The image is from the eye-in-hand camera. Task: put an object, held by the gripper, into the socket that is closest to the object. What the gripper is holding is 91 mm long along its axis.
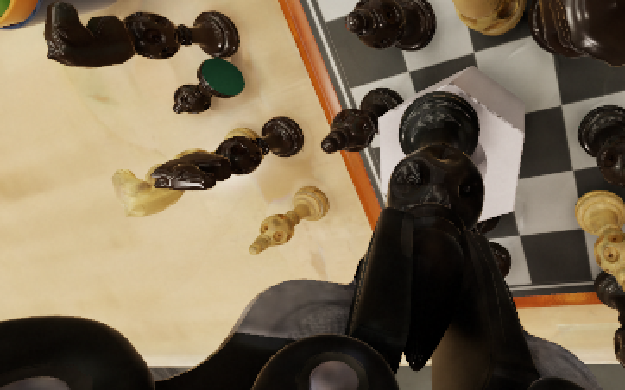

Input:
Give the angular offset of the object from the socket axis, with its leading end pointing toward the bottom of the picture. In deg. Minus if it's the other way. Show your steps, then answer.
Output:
Leading end at [440, 129]
50 mm back along its center line: [434, 204]
If it were straight, that would be at [395, 185]
The difference has a component of 17.7 px toward the bottom of the picture
At about 3.42 px/mm, that's 17.7 / 3.42 = 5.2 mm
Its tail end leans asin(5.2 / 50) = 6° that way, so its leading end points toward the top of the picture
Final answer: -6
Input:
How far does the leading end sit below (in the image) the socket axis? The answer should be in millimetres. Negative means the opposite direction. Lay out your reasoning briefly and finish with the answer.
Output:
Leading end at [440, 129], socket at [446, 165]
Gap along the axis ≈ 4.9 mm
Pushed straight in, it lands at [443, 125]
Its miss has a component of 39.5 px toward the top of the picture
Scale that way ≈ 2.24 px/mm
Offset = 39.5 / 2.24 = 17.6 mm
Final answer: -17.6
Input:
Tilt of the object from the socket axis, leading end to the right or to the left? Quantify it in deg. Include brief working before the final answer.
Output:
Leading end at [440, 129]
50 mm back along its center line: [434, 204]
If it were straight, that would be at [395, 185]
The difference has a component of 36.9 px to the right
At about 3.73 px/mm, that's 36.9 / 3.73 = 9.9 mm
Its tail end leans asin(9.9 / 50) = 11° that way, so its leading end points to the left
Final answer: left, 11°
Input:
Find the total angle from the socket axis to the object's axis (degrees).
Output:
13°
